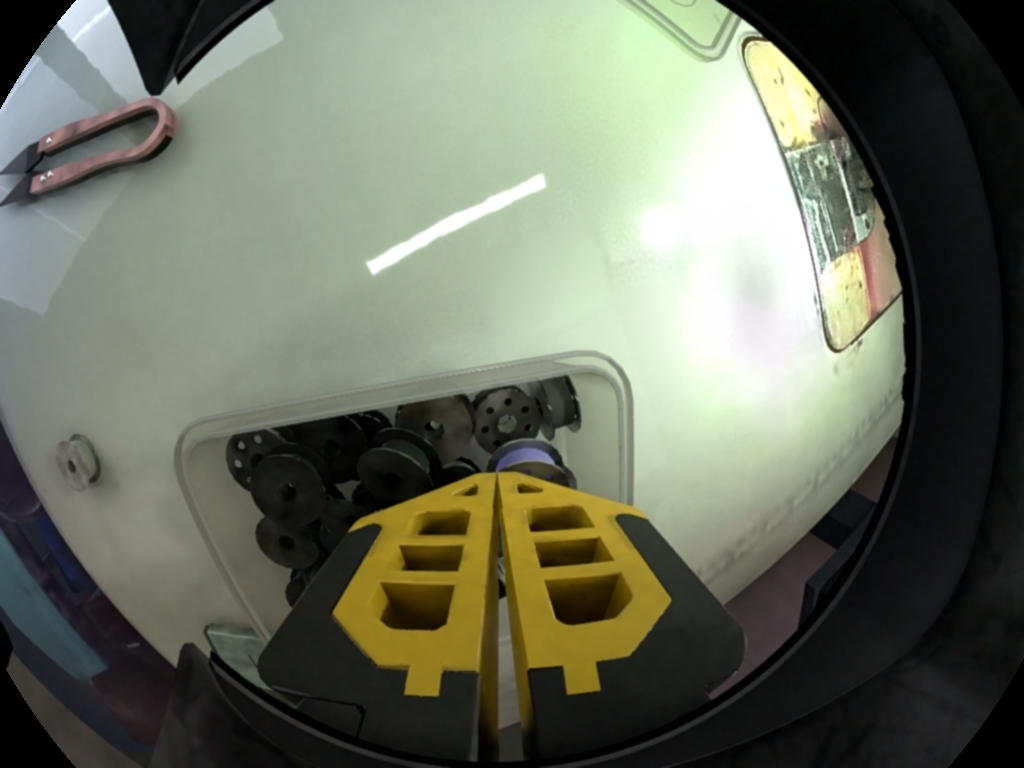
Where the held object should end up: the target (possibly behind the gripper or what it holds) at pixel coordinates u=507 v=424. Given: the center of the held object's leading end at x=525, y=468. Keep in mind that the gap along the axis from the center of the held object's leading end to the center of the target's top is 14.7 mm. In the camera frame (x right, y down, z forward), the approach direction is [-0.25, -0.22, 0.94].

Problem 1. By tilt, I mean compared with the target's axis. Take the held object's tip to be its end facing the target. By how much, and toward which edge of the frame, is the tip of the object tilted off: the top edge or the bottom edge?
17° toward the top edge

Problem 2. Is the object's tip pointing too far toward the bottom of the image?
No

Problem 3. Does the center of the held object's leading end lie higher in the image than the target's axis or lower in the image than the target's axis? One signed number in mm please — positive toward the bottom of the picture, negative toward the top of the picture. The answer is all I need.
8.1

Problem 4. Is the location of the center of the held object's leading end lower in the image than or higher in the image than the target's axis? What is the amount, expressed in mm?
8.1 mm lower

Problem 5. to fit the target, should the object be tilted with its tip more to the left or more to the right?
left

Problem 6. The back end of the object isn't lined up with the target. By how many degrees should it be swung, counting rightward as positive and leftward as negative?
+9°
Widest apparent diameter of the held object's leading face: 77 px
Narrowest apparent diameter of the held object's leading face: 56 px
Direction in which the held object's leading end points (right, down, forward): [-0.08, -0.50, 0.86]
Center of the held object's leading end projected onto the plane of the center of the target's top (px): x=511, y=448
